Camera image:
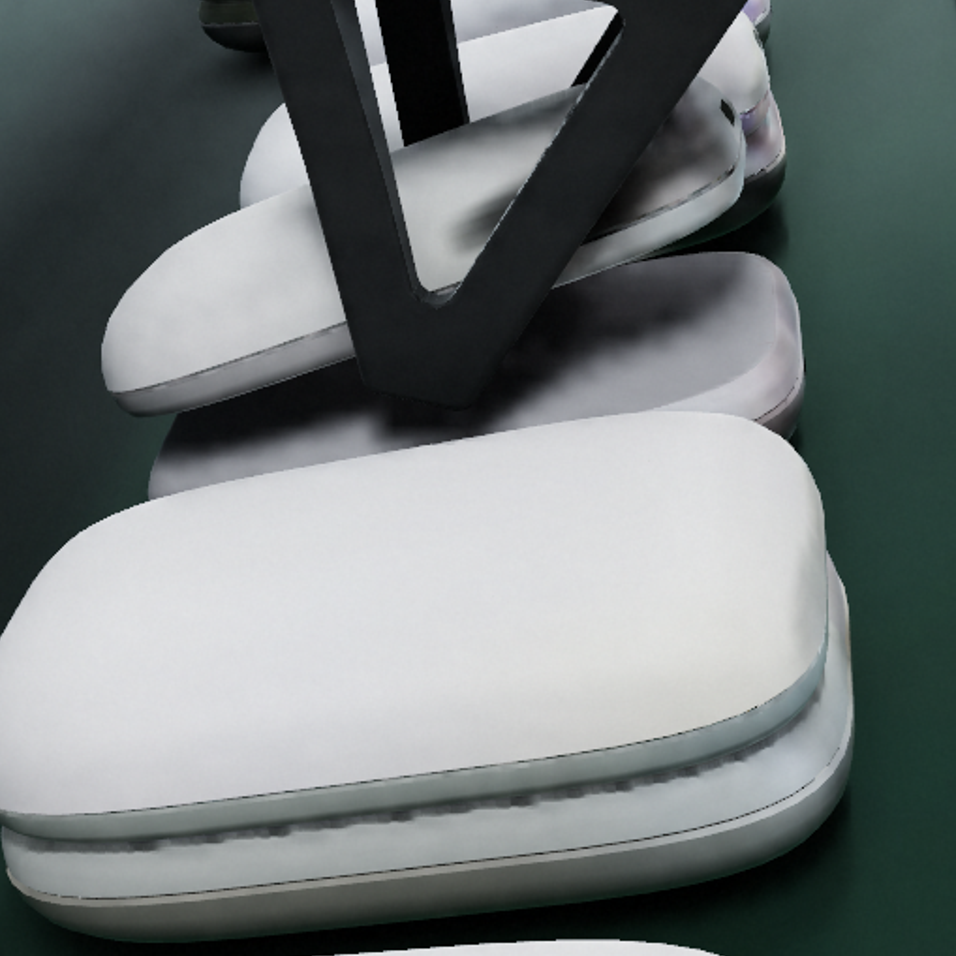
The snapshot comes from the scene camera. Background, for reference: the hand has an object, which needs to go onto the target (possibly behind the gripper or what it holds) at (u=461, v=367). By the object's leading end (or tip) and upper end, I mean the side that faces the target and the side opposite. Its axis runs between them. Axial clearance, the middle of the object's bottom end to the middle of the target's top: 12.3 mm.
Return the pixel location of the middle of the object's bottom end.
(437, 285)

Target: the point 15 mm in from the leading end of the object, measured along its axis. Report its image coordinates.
(398, 190)

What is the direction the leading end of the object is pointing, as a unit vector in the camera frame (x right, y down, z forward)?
[0.39, 0.91, 0.13]

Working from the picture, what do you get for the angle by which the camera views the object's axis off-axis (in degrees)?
78.4°

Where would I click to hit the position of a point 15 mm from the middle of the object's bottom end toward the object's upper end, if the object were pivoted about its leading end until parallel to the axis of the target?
(408, 191)

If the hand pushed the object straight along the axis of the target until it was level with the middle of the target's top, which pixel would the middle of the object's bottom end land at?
(460, 360)

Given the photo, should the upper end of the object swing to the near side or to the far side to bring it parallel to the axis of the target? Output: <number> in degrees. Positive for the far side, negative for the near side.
-9.5

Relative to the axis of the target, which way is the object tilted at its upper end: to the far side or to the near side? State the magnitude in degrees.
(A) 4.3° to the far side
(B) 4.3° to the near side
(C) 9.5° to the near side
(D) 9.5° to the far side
D

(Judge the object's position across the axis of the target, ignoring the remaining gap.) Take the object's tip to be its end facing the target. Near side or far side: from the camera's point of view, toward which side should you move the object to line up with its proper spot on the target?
Near side

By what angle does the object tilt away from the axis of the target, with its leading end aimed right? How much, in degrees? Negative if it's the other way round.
5.1
